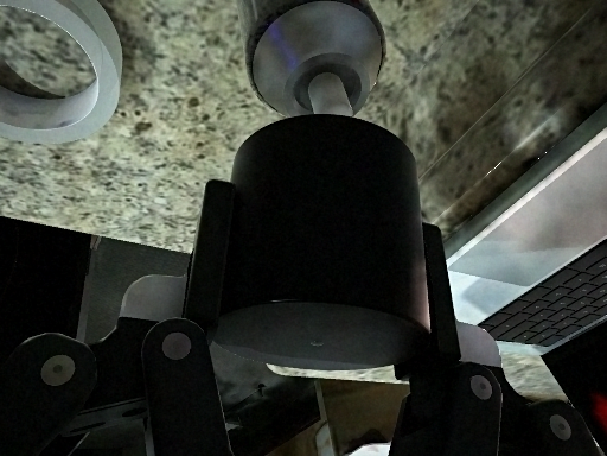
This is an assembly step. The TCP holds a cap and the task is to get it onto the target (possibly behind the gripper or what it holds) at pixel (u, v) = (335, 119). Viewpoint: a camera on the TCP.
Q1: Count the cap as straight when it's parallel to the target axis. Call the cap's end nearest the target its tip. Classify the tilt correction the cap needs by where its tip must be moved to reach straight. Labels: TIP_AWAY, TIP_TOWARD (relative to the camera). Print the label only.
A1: TIP_AWAY

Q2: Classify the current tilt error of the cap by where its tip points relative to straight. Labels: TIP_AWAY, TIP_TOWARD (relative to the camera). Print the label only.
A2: TIP_TOWARD

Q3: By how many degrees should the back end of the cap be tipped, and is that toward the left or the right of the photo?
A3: 14°, toward the right.

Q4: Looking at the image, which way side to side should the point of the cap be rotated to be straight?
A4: Left

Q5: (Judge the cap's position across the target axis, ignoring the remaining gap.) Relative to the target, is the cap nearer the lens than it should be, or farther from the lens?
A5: Nearer

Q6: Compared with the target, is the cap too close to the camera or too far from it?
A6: Too close

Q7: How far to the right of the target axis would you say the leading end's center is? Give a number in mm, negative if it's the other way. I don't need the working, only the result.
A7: -8

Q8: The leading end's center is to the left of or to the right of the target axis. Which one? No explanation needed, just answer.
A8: left

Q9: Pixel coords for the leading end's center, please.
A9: [324, 178]

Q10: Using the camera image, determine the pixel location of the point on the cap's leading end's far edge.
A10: [341, 225]

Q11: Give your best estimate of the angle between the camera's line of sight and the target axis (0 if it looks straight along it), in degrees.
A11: 40 degrees

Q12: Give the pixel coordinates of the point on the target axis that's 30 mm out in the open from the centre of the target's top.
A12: [357, 186]

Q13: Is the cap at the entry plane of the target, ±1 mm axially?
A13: no

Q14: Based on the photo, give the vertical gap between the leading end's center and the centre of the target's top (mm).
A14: 27 mm

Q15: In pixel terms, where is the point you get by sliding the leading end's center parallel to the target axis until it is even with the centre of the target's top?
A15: [308, 118]

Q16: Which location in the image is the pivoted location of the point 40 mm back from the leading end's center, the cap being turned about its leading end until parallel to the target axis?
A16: [357, 302]

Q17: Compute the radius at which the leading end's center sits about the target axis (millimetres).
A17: 9 mm
